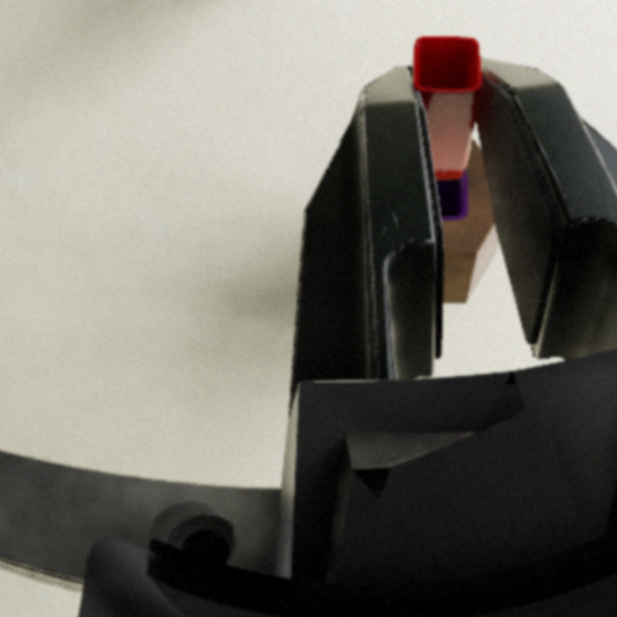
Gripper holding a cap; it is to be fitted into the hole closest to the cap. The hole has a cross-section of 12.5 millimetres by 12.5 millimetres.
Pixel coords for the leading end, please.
(438, 159)
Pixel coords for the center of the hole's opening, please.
(436, 192)
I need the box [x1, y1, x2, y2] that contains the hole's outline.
[409, 169, 463, 216]
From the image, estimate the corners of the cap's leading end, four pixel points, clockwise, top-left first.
(415, 137), (463, 138), (463, 182), (413, 181)
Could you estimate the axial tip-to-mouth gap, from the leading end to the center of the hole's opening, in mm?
18
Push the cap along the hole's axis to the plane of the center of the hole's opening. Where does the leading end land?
(437, 199)
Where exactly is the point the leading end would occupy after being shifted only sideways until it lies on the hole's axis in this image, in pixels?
(438, 152)
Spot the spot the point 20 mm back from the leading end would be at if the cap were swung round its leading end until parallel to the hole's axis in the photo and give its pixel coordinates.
(440, 101)
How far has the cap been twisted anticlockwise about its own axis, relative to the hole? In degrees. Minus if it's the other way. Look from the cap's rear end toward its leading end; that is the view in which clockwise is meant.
-1
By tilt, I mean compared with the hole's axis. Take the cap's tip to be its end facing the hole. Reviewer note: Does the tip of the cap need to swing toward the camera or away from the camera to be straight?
The tip needs to swing 6° toward the camera.
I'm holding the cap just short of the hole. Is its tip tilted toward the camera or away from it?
Away from the camera.
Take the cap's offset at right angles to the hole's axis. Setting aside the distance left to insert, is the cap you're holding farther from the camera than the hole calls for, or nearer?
Nearer
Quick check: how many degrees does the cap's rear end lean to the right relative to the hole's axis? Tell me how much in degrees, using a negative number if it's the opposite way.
+1
